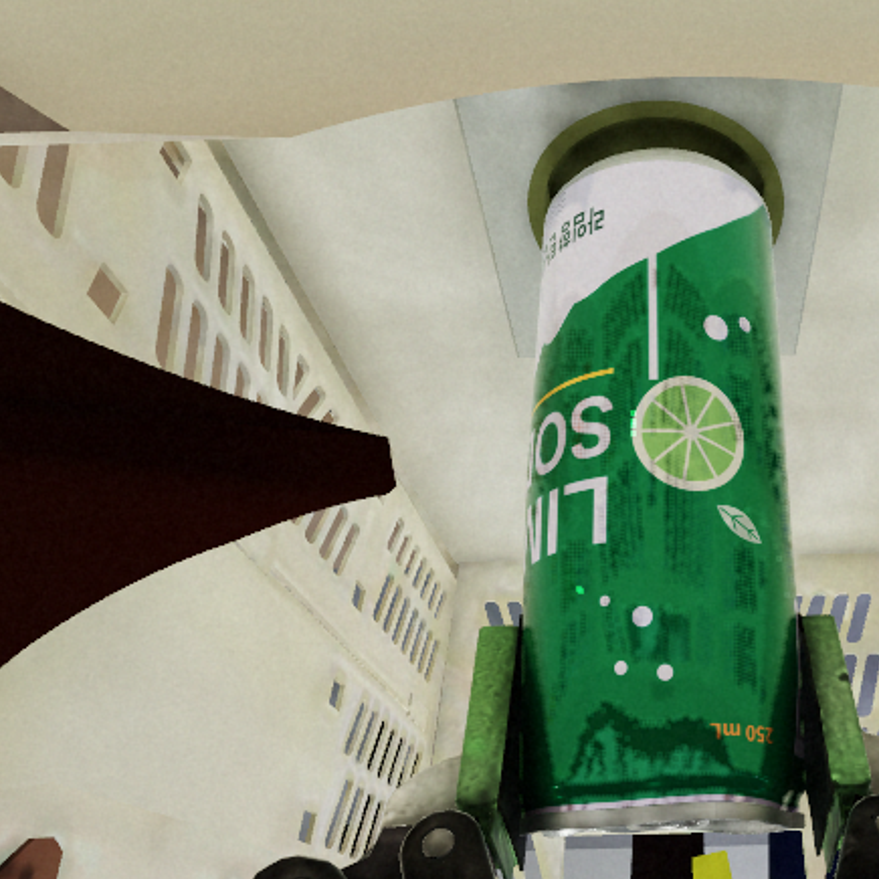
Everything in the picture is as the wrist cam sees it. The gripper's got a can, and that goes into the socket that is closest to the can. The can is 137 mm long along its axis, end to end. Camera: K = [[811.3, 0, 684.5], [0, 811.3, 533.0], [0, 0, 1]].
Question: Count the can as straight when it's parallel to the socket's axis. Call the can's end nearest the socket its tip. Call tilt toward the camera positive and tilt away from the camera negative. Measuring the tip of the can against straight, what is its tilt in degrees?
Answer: +10°
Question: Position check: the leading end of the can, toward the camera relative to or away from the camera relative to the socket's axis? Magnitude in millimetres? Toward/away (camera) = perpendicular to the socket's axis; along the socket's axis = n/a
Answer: toward, 5.3 mm
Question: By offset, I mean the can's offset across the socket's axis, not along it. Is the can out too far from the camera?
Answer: No
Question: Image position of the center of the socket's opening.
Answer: [656, 218]
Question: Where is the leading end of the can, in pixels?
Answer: [658, 218]
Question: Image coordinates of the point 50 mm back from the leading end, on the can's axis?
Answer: [660, 406]
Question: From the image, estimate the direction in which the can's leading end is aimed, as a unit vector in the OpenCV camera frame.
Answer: [-0.02, -0.94, 0.34]
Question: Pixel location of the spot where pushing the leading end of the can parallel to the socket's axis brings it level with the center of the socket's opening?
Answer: [658, 199]
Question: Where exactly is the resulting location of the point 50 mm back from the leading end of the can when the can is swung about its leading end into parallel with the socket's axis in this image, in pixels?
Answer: [659, 381]
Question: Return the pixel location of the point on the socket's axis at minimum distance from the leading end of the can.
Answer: [656, 236]
